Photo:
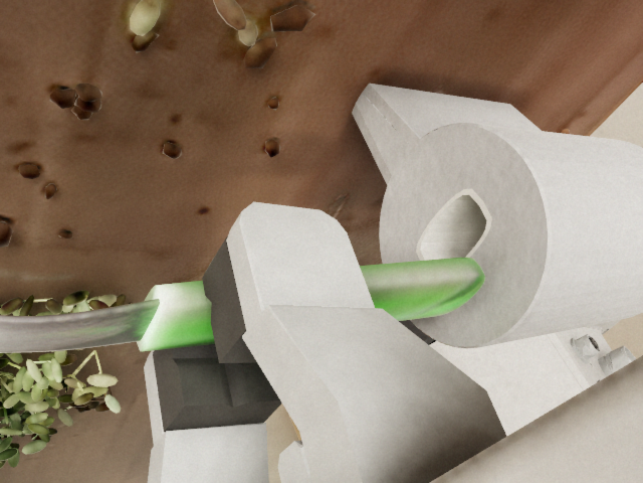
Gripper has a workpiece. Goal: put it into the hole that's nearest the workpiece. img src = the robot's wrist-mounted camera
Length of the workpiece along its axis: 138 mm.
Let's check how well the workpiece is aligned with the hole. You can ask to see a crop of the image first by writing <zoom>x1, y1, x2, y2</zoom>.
<zoom>310, 100, 640, 430</zoom>
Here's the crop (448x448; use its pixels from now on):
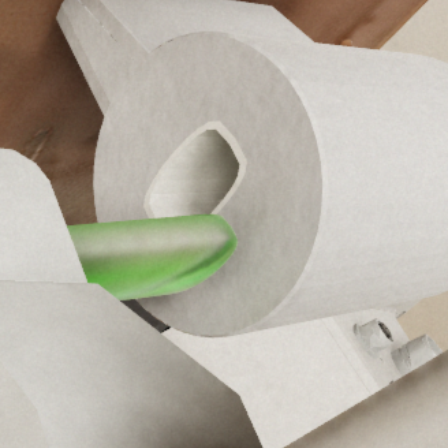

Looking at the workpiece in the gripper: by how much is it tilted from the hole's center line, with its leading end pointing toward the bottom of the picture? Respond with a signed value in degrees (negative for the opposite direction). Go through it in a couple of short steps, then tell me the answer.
Leading end at (219,251)
20 mm back along its center line: (126,260)
If it were straight, that would be at (126,261)
The difference has a component of 1.1 px toward the top of the picture
At about 6.96 px/mm, that's 1.1 / 6.96 = 0.2 mm
Its rear end leans asin(0.2 / 20) = 1° that way, so its leading end points toward the bottom of the picture
Answer: 1

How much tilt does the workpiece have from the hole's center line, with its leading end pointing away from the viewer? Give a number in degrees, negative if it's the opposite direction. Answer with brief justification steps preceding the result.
If it were straight, the workpiece would be seen about 41° from end-on
It's seen about 41° from end-on
Its rear end leans 41 - 41 = 0°
Answer: 0

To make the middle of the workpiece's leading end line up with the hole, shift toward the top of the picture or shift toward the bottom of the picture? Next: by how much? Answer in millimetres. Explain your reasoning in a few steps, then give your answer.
Leading end at (219,251), hole at (192,185)
Gap along the axis ≈ 2.7 mm
Pushed straight in, it lands at (230,250)
Its miss has a component of 67.3 px toward the bottom of the picture
Scale that way ≈ 6.14 px/mm
Offset = 67.3 / 6.14 = 11.0 mm
Answer: up, 11.0 mm

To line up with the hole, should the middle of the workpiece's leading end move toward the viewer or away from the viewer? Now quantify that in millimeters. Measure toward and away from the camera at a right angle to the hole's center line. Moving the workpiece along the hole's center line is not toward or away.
away, 7.0 mm

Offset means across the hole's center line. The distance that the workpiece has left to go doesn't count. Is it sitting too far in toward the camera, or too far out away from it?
Too far in toward the camera
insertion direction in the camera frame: [0.81, -0.03, 0.59]
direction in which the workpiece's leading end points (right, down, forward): [0.81, -0.02, 0.59]
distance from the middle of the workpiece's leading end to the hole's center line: 13.0 mm
